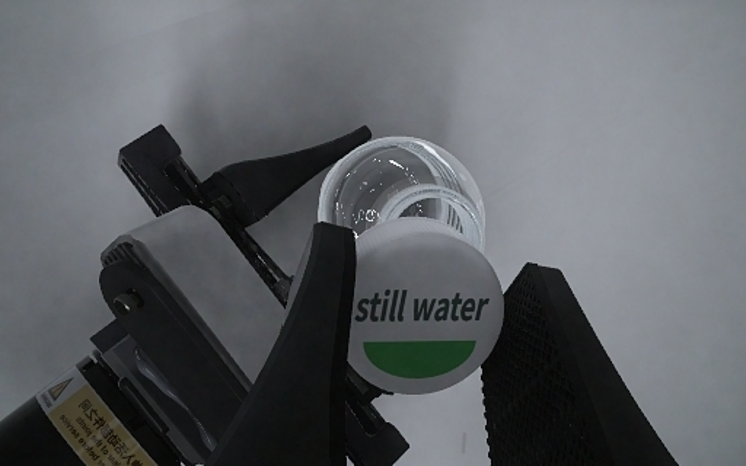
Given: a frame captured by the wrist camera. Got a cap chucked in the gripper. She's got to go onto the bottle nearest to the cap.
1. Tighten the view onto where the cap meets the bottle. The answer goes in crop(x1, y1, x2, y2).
crop(250, 140, 530, 420)
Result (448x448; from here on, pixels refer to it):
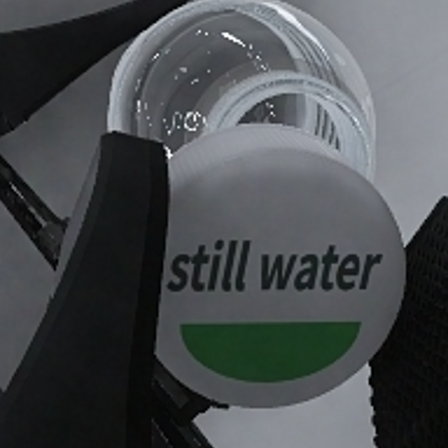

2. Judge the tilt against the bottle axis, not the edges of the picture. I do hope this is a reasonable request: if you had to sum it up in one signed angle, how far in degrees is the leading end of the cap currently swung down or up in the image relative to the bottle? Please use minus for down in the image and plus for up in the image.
+9°

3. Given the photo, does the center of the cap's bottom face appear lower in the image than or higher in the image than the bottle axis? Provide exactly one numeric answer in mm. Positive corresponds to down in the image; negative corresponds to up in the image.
6.5

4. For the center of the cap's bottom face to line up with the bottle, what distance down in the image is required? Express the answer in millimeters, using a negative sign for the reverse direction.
-6.5

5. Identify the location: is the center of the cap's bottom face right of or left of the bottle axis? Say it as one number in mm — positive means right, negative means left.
-10.7

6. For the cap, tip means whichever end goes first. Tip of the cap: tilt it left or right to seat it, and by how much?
Right by 5°

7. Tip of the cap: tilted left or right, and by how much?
Left by 5°
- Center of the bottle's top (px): x=294, y=162
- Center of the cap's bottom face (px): x=253, y=248

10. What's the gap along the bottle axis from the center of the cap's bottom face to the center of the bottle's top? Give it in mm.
Can't tell exactly from nearly end-on: probably 24 to 41 mm. A look from the side would help.
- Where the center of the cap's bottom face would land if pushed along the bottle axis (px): x=225, y=205
